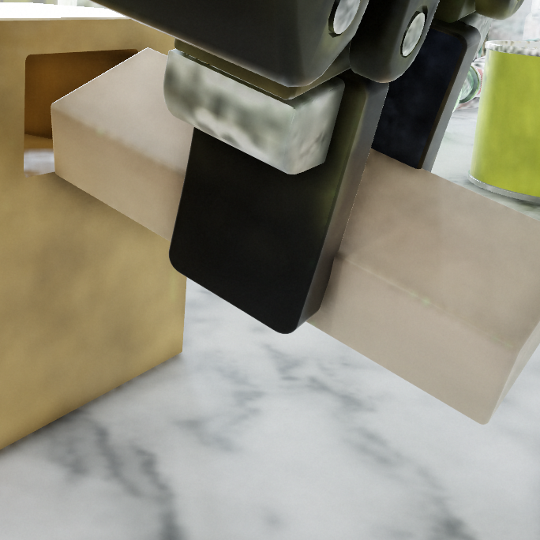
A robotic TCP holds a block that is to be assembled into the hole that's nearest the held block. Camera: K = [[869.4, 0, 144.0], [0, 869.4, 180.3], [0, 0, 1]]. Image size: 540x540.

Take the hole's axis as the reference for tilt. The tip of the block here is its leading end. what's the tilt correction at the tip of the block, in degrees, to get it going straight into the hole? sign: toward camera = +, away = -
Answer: -3°
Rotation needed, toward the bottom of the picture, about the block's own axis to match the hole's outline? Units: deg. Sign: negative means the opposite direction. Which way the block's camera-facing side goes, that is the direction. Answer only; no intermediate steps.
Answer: -21
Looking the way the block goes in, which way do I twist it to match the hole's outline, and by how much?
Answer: Clockwise, 21°
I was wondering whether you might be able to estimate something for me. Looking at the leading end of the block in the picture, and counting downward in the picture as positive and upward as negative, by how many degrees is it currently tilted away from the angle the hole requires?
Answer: -15°
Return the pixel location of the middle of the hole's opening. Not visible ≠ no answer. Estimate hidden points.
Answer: (84, 109)
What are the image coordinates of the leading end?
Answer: (100, 108)
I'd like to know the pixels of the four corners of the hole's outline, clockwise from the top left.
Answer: (25, 54), (138, 48), (134, 154), (23, 178)
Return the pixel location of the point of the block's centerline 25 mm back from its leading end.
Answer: (216, 167)
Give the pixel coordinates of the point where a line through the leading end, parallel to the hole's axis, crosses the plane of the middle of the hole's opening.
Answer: (85, 105)
